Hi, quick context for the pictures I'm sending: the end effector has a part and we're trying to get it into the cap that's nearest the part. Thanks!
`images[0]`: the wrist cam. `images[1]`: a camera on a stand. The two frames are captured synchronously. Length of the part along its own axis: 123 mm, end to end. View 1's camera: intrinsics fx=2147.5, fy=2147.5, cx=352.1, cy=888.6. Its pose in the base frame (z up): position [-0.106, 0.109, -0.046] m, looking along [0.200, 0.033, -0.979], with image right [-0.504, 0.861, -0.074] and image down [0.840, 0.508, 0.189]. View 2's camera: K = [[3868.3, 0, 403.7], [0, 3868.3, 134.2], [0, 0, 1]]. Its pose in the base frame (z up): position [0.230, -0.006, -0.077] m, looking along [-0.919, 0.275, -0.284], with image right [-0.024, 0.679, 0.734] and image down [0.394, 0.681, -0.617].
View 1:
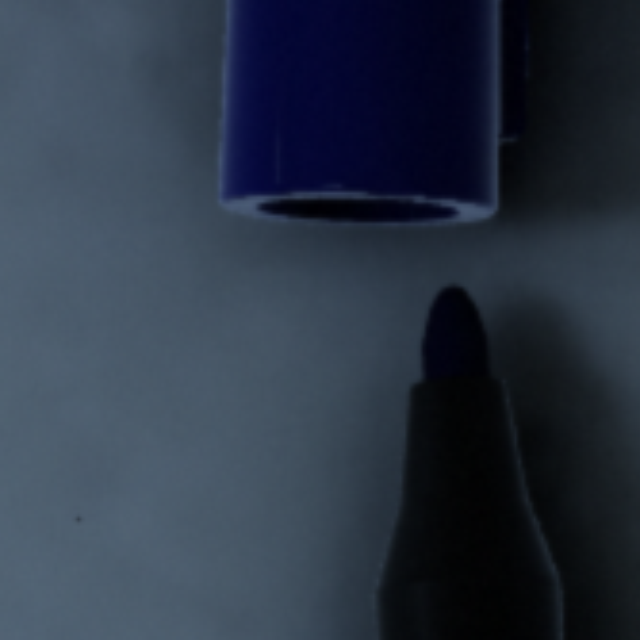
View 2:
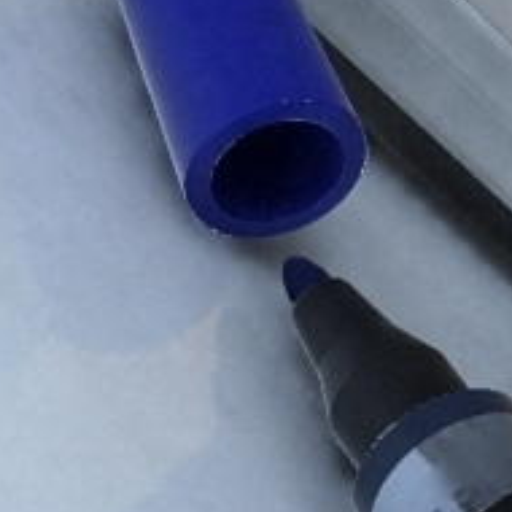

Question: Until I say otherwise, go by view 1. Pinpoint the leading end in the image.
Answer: [451, 285]
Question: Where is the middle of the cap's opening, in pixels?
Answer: [357, 210]
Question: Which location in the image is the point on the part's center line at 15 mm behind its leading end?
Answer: [462, 501]
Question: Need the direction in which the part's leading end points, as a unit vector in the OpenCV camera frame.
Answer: [-0.05, -1.00, -0.02]
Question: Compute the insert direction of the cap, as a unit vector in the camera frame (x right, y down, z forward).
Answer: [0.03, -0.98, -0.19]
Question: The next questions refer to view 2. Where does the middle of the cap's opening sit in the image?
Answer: [277, 171]
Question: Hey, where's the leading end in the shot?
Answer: [289, 260]
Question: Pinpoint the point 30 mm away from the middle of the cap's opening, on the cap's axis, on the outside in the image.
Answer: [369, 392]
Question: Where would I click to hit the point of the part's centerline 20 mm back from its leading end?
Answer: [385, 390]
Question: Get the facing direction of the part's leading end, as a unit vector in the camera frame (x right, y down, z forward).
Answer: [-0.48, -0.60, 0.65]
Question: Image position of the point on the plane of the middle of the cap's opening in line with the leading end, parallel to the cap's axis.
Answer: [277, 230]
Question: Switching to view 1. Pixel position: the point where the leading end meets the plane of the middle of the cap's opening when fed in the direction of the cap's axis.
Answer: [454, 221]
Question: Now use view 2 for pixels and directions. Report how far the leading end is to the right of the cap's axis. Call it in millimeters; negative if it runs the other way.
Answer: -2.3
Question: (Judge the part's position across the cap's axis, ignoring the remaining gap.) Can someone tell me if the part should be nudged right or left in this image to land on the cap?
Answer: It should be nudged right.
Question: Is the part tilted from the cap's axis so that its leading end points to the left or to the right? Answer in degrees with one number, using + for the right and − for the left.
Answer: -11
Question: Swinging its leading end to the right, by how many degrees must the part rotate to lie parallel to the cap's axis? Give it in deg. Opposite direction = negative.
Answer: 11
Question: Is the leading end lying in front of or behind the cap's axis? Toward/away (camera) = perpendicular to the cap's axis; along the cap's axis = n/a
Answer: Behind
